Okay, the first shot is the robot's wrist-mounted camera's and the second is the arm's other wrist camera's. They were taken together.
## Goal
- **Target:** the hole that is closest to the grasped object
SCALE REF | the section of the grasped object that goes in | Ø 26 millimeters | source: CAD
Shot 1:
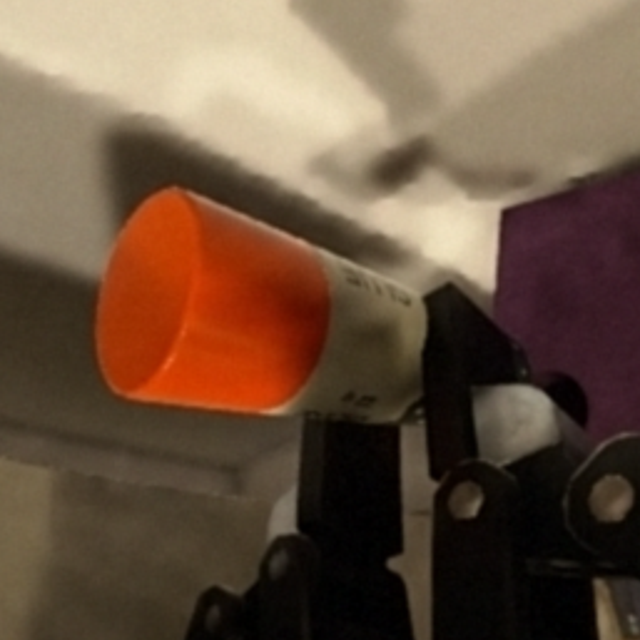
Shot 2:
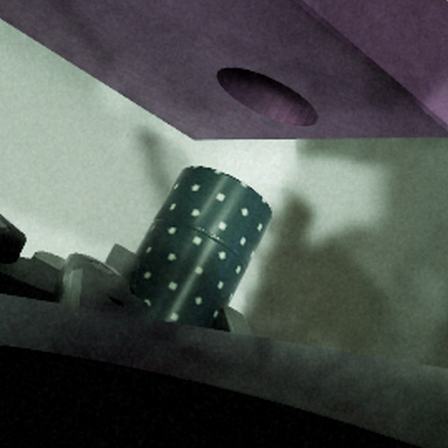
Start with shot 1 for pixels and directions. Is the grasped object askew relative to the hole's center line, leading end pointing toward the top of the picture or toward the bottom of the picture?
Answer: up
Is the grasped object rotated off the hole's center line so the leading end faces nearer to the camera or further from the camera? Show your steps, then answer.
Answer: If it were straight, the grasped object would be seen about 38° from end-on
It's seen about 28° from end-on
Its rear end leans 38 - 28 = 10° nearer to the camera, so its leading end points further from the camera
So: further
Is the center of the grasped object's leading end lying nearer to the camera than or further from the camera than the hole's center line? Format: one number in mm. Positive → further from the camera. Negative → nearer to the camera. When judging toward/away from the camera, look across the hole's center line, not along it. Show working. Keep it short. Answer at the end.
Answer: Shot 1: leading end at [485, 380], hole at [543, 416]
Shot 2: leading end at [226, 194], hole at [266, 98]
Let g be the gap along the axis, d the offset away from shot 1's camera, and s the offset downward in shot 1
s ≈ -2.4 mm
In shot 1 it looks 17.1 mm out along the axis: 0.51 g + 0.86 d + 0.01 s = 17.1
In shot 2 it looks 25.4 mm out along the axis: 0.95 g + 0.26 d - 0.19 s = 25.4
Solving: g = 24.8 mm, d = 5.2 mm
So: 5.2
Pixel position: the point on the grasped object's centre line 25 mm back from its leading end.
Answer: [433, 367]
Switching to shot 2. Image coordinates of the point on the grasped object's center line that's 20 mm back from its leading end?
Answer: [191, 263]
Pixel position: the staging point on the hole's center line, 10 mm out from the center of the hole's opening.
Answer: [249, 134]
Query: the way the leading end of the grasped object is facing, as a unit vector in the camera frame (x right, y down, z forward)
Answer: [0.43, -0.86, 0.27]
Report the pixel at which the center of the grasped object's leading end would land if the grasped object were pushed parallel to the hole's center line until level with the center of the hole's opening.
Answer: [268, 106]
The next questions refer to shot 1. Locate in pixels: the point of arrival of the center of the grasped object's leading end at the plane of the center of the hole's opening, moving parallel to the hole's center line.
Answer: [533, 402]
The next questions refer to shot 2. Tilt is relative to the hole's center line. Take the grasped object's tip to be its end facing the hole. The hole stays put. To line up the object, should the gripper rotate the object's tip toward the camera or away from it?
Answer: Rotate the tip 11° toward the camera.
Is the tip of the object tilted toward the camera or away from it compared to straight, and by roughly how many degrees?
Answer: Away from the camera, 11°
